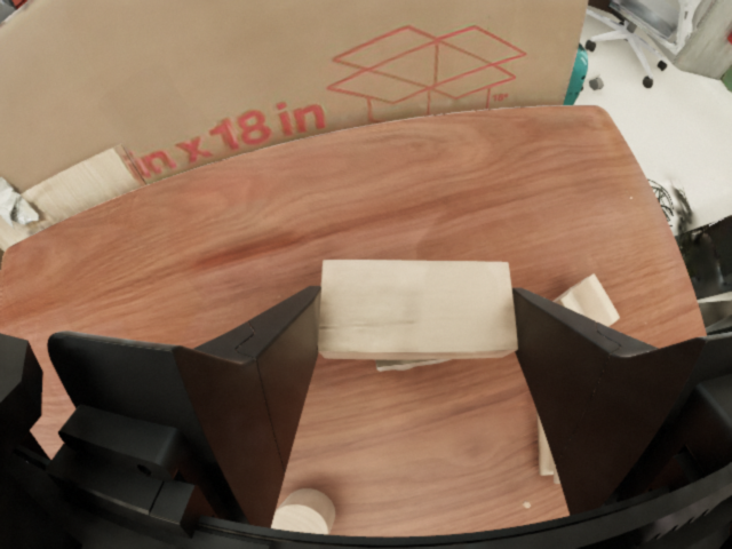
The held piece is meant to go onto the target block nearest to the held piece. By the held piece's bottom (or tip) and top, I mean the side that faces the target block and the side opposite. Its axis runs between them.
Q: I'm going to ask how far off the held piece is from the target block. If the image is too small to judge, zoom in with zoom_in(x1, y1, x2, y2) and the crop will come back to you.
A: zoom_in(260, 230, 520, 490)
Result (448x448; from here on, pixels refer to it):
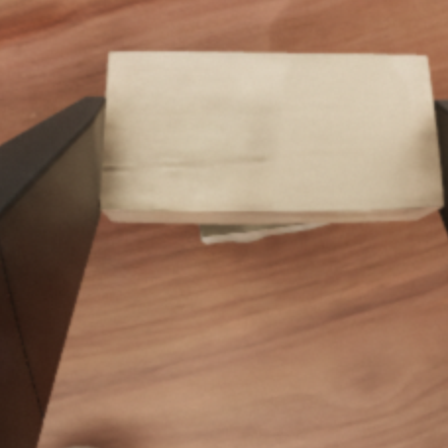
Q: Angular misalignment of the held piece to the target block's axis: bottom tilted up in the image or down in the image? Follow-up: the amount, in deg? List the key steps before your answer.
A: Bottom at [267, 150]
10 mm back along its center line: [273, 136]
If it were straight, that would be at [273, 140]
The difference has a component of 4.1 px up in the image
At about 5.44 px/mm, that's 4.1 / 5.44 = 0.8 mm
Its top leans asin(0.8 / 10) = 5° that way, so its bottom points down in the image
So: Down, 5 deg
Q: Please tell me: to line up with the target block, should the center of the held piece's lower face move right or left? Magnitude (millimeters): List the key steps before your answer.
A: Bottom at [267, 150], target block at [267, 155]
Gap along the axis ≈ 1.5 mm
Pushed straight on, it lands at [266, 151]
Its miss has a component of 0.1 px left
Scale that way ≈ 4.99 px/mm
Offset = 0.1 / 4.99 = 0.0 mm
So: 0.0 mm
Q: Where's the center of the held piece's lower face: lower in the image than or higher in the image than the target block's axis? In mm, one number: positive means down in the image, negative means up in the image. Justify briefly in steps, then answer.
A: Bottom at [267, 150], target block at [267, 155]
Gap along the axis ≈ 1.5 mm
Pushed straight on, it lands at [266, 151]
Its miss has a component of 3.6 px up in the image
Scale that way ≈ 4.97 px/mm
Offset = 3.6 / 4.97 = 0.7 mm
So: -0.7
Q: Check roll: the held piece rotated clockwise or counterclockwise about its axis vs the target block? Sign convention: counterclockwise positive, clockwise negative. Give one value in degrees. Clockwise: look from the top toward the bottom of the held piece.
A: -8
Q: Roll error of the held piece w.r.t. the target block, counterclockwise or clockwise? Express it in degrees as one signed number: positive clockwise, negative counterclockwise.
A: 8
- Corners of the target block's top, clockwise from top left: [181, 93], [326, 74], [352, 217], [201, 241]
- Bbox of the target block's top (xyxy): [181, 74, 352, 241]
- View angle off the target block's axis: 12 deg
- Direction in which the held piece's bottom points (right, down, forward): [0.03, 0.37, 0.93]
